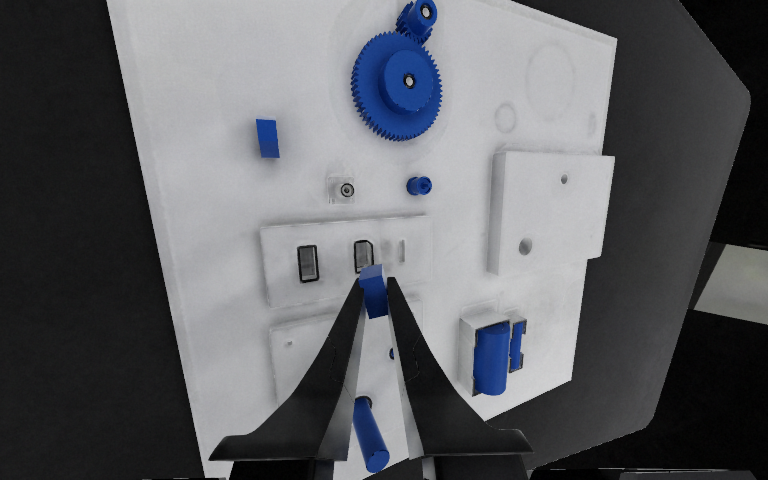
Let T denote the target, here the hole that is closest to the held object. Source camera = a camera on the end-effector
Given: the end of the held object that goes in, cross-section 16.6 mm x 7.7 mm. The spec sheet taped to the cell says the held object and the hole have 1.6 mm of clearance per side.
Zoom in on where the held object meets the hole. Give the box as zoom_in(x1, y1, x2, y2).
zoom_in(310, 220, 410, 320)
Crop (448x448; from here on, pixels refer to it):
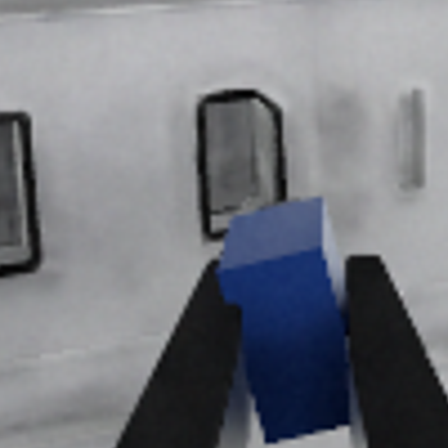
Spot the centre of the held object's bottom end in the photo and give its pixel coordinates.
(299, 258)
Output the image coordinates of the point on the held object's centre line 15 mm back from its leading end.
(296, 304)
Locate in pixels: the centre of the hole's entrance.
(241, 165)
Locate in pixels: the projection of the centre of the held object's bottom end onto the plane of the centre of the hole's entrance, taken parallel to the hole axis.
(238, 206)
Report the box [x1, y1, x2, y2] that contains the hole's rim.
[205, 99, 276, 231]
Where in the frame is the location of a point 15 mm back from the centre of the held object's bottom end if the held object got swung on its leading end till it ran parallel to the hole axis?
(343, 297)
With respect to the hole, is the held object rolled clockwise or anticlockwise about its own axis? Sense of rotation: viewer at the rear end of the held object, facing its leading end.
anticlockwise
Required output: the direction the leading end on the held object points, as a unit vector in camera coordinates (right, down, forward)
[0.00, -0.21, 0.98]
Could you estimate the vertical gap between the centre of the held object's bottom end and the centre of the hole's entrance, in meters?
0.0265
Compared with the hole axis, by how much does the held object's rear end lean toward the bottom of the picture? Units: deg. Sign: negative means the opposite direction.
1.9
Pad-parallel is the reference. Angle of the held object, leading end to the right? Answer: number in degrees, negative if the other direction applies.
0.1
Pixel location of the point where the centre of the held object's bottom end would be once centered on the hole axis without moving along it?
(303, 211)
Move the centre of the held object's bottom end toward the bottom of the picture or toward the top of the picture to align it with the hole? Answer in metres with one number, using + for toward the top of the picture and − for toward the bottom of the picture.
0.0064
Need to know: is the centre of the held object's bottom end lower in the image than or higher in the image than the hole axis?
lower
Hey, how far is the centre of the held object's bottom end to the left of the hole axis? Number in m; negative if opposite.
0.0006
